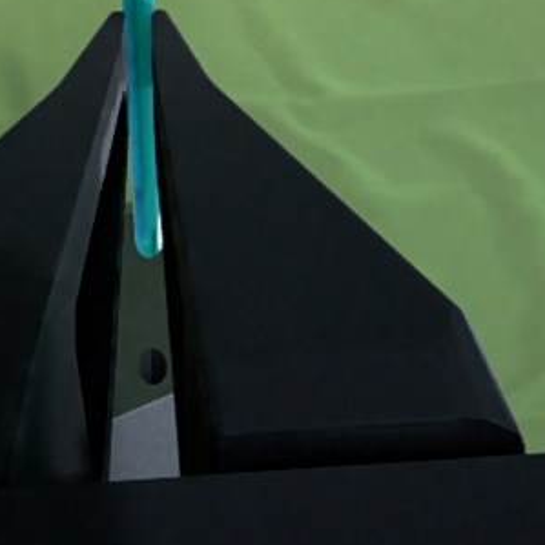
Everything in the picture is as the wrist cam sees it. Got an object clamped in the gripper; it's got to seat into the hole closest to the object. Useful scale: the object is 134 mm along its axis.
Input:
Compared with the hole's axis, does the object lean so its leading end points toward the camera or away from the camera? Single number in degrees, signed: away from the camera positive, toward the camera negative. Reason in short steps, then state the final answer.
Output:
If it were straight, the object would be seen about 47° from end-on
It's seen about 33° from end-on
Its rear end leans 47 - 33 = 14° toward the camera, so its leading end points away from the camera
=> 14

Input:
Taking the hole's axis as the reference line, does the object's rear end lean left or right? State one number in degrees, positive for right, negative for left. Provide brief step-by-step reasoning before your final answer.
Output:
Leading end at (148, 244)
50 mm back along its center line: (141, 86)
If it were straight, that would be at (143, 53)
The difference has a component of 2.4 px left
At about 4.47 px/mm, that's 2.4 / 4.47 = 0.5 mm
Its rear end leans asin(0.5 / 50) = 1° that way, so its leading end points right
=> -1

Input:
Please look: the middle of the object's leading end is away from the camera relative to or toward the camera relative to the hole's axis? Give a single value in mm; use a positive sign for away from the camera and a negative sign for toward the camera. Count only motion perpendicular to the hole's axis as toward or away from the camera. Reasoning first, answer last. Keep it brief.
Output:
Leading end at (148, 244), hole at (152, 365)
Gap along the axis ≈ 32.7 mm
Pushed straight in, it lands at (151, 358)
Its miss has a component of 7.5 px away from the camera
Scale that way ≈ 4.19 px/mm
Offset = 7.5 / 4.19 = 1.8 mm
=> 1.8
